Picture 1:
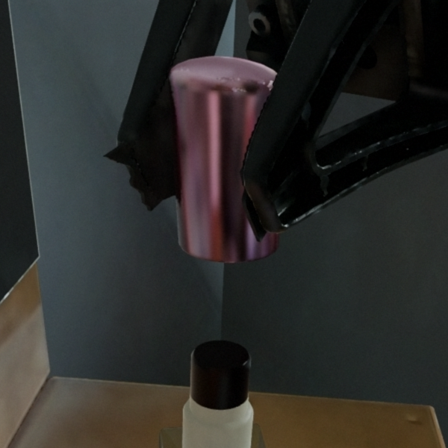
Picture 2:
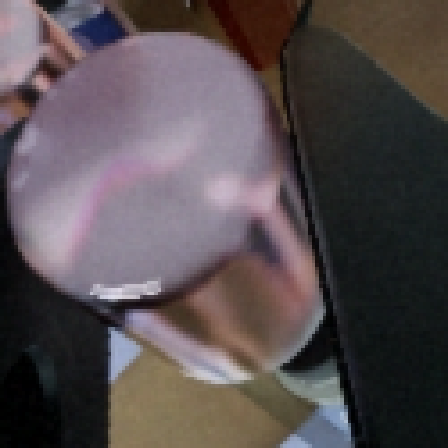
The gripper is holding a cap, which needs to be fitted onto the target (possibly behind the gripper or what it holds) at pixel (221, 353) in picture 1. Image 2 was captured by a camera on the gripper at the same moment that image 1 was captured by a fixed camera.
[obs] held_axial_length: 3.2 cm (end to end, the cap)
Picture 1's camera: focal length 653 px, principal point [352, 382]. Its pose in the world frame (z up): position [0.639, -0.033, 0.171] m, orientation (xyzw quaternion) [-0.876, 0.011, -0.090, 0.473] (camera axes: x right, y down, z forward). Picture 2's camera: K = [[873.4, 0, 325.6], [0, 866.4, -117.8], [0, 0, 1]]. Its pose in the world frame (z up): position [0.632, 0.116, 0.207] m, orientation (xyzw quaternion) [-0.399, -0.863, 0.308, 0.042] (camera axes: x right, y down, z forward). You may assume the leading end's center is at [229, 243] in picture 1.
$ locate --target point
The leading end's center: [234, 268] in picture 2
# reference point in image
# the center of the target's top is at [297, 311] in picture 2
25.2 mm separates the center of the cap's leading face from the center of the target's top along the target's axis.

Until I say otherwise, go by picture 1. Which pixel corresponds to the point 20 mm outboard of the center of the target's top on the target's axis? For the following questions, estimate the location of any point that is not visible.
[225, 267]
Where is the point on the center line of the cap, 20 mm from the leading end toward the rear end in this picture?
[227, 135]
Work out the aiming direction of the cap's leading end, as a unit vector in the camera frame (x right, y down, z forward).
[-0.08, 0.83, 0.55]
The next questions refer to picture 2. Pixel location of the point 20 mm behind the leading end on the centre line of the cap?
[178, 200]
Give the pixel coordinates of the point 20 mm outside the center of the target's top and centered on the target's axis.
[256, 278]
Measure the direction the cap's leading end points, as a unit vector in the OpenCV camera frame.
[0.13, 0.61, 0.78]
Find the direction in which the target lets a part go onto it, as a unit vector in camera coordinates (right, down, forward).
[0.17, 0.56, 0.81]
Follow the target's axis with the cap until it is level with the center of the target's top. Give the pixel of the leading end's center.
[290, 312]
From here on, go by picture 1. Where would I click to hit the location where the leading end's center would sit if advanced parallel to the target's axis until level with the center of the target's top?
[224, 355]
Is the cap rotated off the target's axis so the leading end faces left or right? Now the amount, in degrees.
3.7 degrees right
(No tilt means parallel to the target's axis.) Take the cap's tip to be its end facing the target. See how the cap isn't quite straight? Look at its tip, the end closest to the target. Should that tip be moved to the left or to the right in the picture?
Left
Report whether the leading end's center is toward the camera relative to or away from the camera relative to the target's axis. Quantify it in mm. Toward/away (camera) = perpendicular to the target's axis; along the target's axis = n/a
1 mm toward
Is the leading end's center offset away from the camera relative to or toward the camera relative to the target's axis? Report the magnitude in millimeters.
1 mm toward
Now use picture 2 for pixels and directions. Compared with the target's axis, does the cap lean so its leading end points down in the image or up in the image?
down
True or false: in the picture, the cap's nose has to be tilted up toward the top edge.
True
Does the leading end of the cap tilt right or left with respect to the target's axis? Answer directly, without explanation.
left
